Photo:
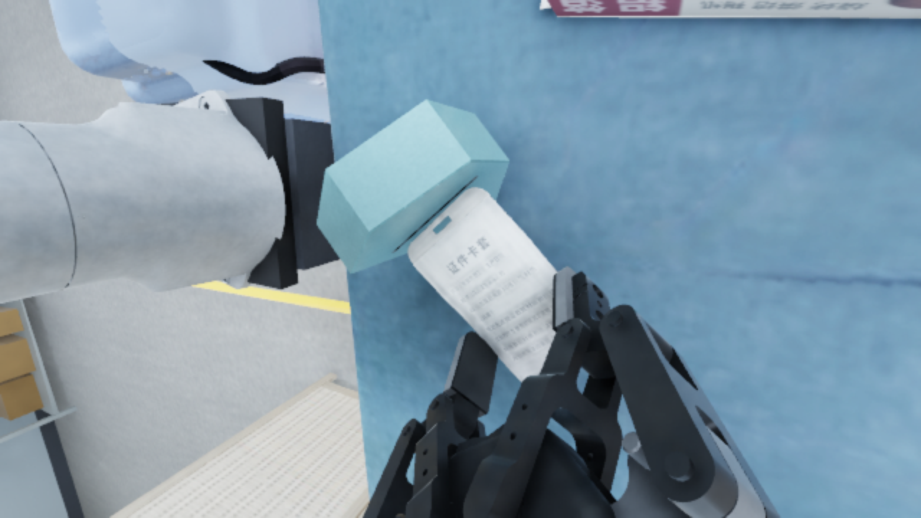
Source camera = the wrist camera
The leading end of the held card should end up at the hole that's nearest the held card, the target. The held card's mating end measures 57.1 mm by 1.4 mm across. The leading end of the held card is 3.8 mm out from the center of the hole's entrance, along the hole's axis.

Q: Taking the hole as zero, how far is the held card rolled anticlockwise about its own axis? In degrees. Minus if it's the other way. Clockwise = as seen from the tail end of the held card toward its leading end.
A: 4
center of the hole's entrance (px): (431, 217)
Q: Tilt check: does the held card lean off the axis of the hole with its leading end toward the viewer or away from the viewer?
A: toward
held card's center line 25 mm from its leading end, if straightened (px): (466, 261)
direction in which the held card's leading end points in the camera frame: [-0.67, -0.74, -0.06]
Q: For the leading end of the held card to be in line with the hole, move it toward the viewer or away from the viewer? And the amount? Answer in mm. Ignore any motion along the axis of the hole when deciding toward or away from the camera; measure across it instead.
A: Hard to tell from this view: somewhere between 3.0 mm away and 18.0 mm away. A closer look or another angle would help.
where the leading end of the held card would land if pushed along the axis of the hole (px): (431, 212)
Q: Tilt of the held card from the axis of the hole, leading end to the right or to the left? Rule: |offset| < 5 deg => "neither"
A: left
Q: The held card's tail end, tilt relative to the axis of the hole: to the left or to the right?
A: right
